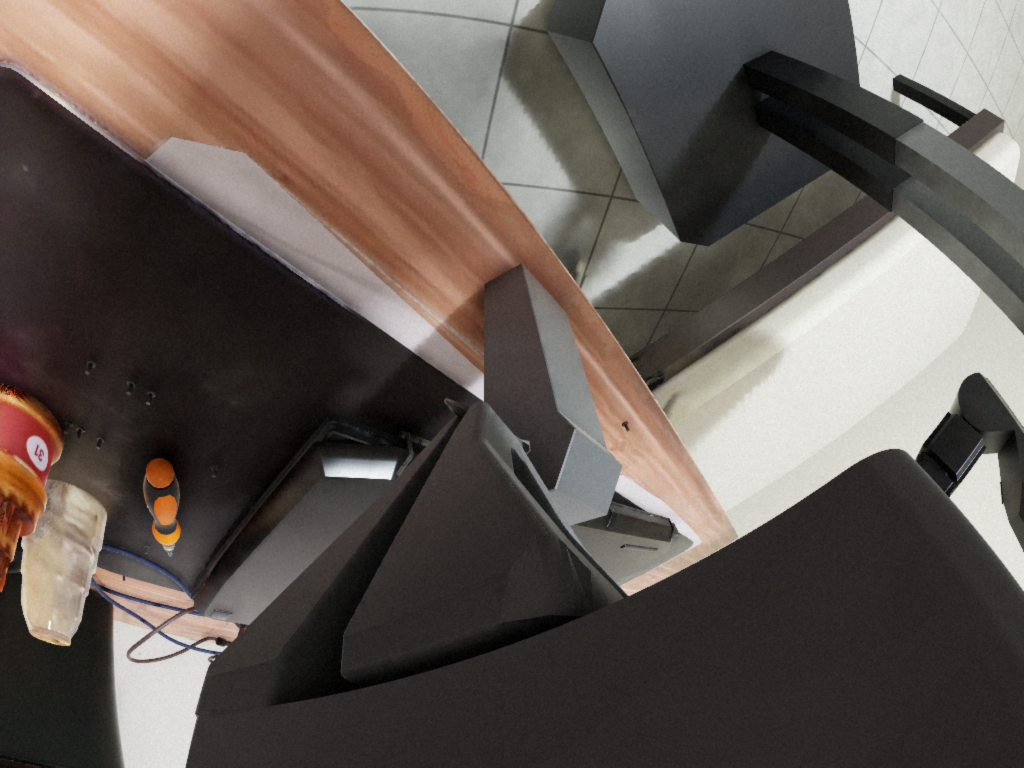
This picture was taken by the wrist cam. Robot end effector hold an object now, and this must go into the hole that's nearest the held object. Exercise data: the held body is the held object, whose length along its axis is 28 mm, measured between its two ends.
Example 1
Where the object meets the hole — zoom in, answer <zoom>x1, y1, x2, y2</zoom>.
<zoom>440, 360, 600, 520</zoom>
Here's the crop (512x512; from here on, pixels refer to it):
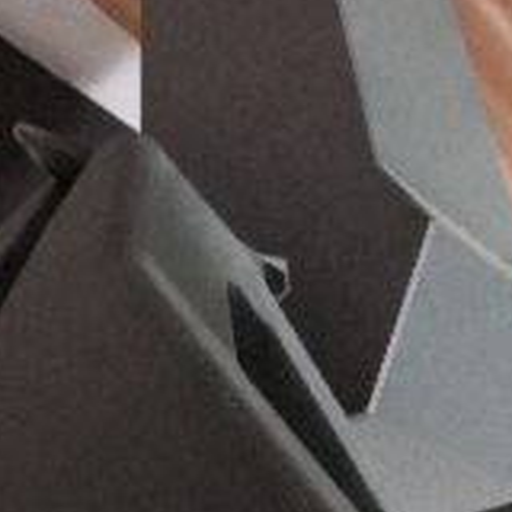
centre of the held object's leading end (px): (242, 275)
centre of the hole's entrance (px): (262, 283)
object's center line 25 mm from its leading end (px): (45, 146)
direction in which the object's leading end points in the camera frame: [0.54, 0.45, 0.71]
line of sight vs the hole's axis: 39°
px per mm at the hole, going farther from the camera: 9.3
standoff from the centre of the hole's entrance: 5.7 mm
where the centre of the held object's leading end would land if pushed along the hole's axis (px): (280, 298)
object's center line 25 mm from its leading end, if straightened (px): (41, 155)

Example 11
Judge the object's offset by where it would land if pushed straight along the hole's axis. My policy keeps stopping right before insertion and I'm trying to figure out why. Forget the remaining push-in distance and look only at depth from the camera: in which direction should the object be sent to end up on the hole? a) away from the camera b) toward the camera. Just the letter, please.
a

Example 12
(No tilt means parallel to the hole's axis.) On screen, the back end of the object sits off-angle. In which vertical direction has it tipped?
Up

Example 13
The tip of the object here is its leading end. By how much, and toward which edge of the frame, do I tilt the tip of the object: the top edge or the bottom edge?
2° toward the top edge
